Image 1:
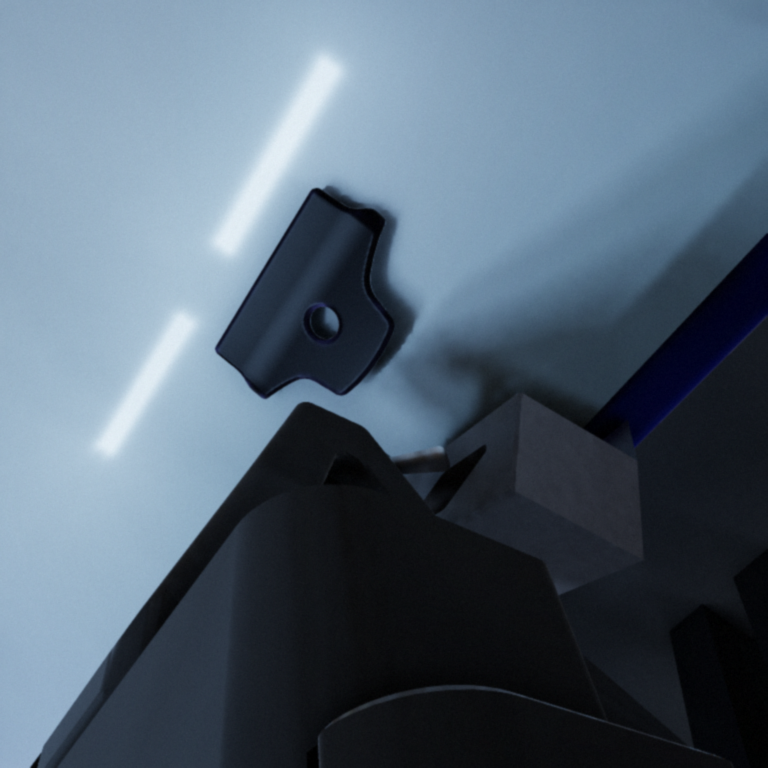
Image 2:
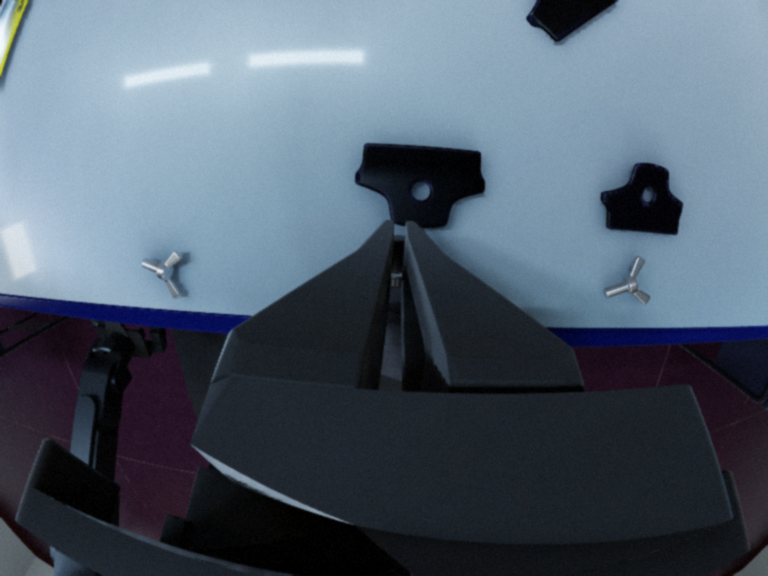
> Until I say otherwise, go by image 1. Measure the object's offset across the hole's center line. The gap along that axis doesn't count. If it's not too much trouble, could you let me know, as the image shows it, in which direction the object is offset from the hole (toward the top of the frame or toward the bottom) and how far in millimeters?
Toward the bottom of the frame, 3.1 mm

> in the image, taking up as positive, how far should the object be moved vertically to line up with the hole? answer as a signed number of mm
+3.1 mm

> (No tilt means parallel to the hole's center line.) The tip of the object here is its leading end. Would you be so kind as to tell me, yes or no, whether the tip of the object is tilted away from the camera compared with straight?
No

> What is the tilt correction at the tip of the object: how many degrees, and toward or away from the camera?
2° away from the camera

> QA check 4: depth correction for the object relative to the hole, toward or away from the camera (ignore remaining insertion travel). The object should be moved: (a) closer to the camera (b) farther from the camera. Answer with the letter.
a

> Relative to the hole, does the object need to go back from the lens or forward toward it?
Forward toward the lens, 6.7 mm.

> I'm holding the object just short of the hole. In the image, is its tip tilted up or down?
Down
